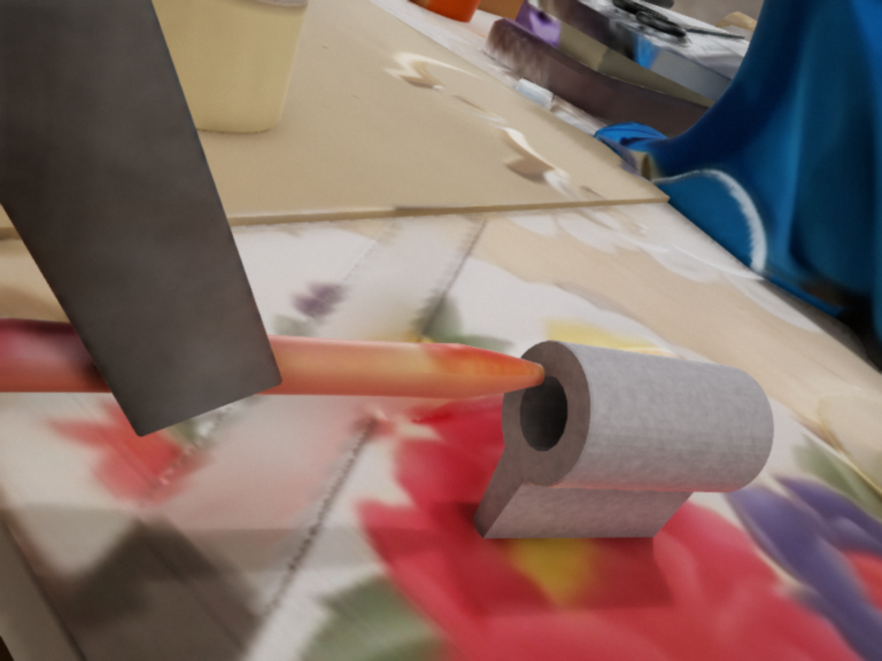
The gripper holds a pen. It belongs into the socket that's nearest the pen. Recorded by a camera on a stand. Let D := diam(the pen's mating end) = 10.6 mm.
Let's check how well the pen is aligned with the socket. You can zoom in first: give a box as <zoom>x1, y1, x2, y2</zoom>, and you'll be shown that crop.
<zoom>360, 260, 610, 510</zoom>
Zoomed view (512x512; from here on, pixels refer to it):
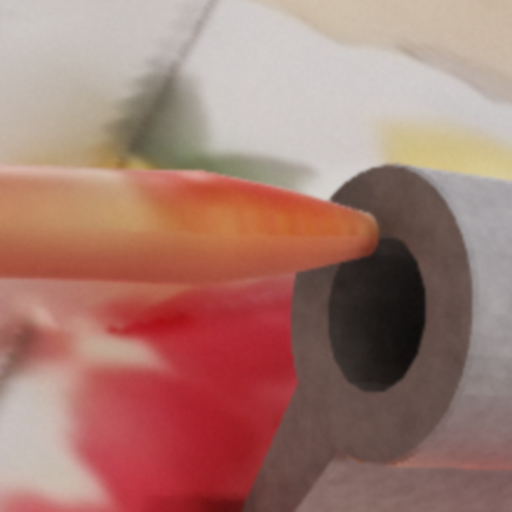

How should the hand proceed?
Swing the pen's tail end 4° up in the image, pivoting on its leading end. Move the pen 7 mm down in the image. Then slide it straight in.
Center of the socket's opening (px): (374,312)
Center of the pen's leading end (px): (365,234)
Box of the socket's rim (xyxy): [328, 233, 425, 392]
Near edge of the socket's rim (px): (425,319)
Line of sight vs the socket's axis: 52°
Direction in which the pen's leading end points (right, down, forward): [0.85, 0.06, 0.53]
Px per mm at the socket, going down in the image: 10.2
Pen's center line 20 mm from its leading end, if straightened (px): (193,214)
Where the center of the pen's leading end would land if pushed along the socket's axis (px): (375,236)
